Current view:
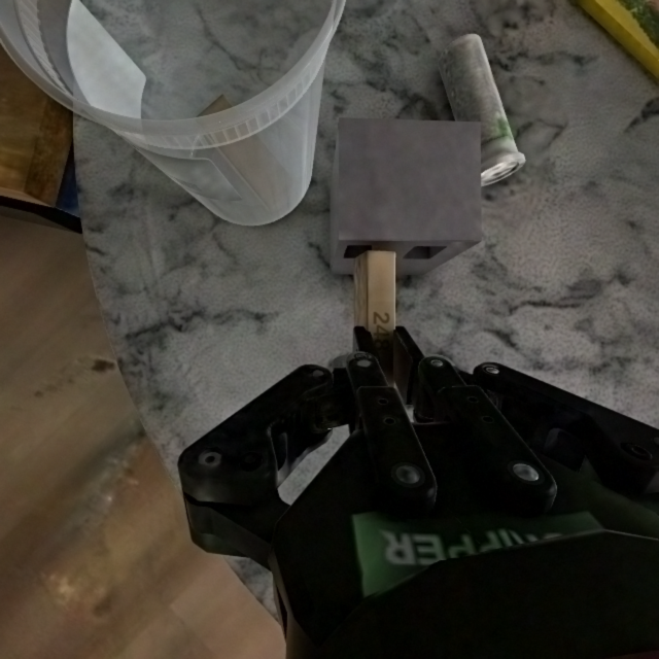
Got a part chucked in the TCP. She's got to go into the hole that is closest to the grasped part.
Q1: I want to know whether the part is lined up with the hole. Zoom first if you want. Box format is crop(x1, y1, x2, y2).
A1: crop(300, 210, 440, 350)
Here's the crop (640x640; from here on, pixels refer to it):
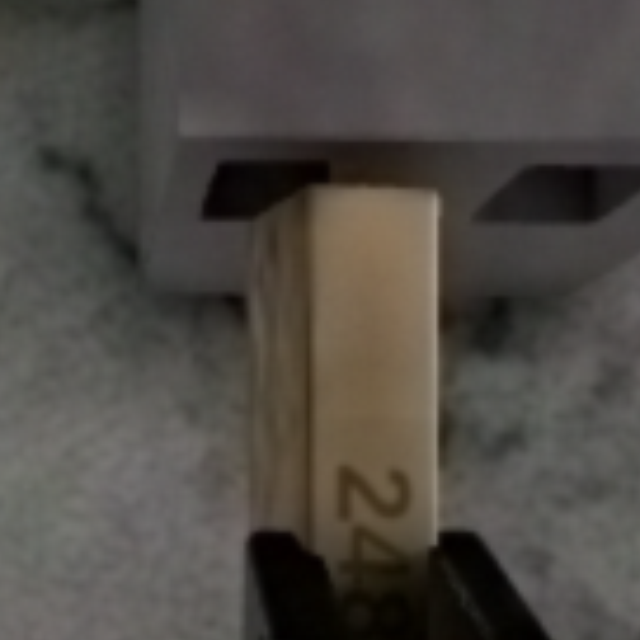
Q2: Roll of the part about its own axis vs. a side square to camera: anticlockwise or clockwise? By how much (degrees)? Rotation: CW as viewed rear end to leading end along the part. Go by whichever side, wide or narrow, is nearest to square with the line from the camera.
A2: clockwise, 17°
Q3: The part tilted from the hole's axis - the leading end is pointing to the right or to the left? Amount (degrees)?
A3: right, 1°
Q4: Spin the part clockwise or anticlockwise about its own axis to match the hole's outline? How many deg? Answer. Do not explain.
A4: anticlockwise, 8°
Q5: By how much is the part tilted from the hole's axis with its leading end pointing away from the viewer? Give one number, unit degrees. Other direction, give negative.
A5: -4
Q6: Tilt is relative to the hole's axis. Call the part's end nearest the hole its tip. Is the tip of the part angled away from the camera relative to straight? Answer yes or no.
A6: no
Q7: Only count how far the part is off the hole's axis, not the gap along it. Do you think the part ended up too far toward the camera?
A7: Yes
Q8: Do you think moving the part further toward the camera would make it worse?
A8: Yes
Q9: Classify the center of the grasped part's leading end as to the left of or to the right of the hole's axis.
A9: right
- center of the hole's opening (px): [277, 193]
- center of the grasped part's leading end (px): [337, 205]
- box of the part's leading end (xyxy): [245, 182, 440, 225]
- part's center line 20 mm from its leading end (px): [334, 389]
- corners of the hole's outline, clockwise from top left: [218, 160], [371, 162], [328, 221], [197, 219]
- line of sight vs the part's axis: 80°
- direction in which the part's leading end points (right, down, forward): [0.01, -1.00, -0.04]
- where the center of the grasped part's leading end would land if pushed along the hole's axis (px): [337, 174]
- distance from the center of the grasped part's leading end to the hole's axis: 10 mm
